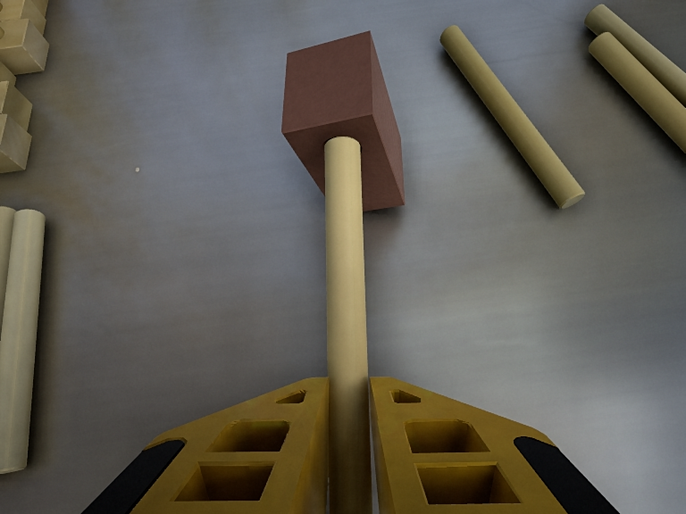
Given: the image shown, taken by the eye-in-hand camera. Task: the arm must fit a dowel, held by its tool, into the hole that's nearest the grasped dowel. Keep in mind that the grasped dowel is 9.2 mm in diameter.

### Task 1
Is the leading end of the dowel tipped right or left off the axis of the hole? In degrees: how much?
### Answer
left, 1°

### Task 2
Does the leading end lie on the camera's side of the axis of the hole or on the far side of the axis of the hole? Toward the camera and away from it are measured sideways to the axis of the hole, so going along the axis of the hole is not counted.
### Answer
camera's side

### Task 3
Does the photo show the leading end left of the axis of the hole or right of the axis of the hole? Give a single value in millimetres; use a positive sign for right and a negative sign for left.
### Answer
0.2

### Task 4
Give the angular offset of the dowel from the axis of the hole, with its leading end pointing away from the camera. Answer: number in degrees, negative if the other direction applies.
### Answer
-10

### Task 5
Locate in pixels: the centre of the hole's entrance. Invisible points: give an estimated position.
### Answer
[341, 149]

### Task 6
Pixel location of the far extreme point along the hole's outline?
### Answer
[341, 162]

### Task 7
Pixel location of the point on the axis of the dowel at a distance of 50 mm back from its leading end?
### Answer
[346, 342]

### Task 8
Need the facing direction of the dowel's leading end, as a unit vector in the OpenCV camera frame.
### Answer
[-0.02, -0.97, 0.23]

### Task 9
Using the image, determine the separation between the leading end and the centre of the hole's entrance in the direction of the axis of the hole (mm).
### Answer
5.1 mm

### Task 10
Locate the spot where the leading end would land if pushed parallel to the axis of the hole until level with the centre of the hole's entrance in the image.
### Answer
[342, 128]
